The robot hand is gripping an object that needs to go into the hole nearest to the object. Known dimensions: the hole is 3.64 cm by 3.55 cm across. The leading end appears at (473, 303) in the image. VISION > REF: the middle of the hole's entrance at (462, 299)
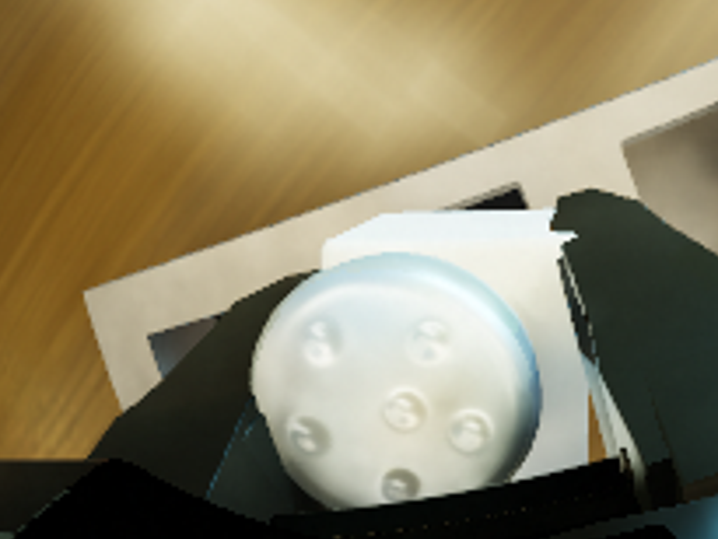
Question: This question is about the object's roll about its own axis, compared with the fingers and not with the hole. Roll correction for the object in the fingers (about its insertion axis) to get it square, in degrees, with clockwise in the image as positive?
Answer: -13°
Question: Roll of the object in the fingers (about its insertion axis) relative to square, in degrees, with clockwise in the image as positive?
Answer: 13°
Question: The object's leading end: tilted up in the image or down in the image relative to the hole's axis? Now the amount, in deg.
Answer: Up, 1°
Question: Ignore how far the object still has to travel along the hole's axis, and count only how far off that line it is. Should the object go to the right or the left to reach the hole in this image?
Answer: The left
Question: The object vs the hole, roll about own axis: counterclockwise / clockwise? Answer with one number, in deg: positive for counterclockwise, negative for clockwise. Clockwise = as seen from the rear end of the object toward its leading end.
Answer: -19
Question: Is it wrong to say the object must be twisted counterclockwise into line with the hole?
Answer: No
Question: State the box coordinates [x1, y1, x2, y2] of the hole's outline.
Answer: [343, 179, 584, 412]
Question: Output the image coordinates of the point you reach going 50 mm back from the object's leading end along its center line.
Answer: (450, 370)
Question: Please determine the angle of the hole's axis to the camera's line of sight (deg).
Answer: 9°
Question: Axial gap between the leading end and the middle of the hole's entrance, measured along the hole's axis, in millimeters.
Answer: Hard to tell when looking along the axis: probably 0 to 13 mm. A side view would help.
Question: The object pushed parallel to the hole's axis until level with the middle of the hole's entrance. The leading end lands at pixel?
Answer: (473, 302)
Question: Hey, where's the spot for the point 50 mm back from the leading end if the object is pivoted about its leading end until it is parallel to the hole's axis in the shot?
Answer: (443, 363)
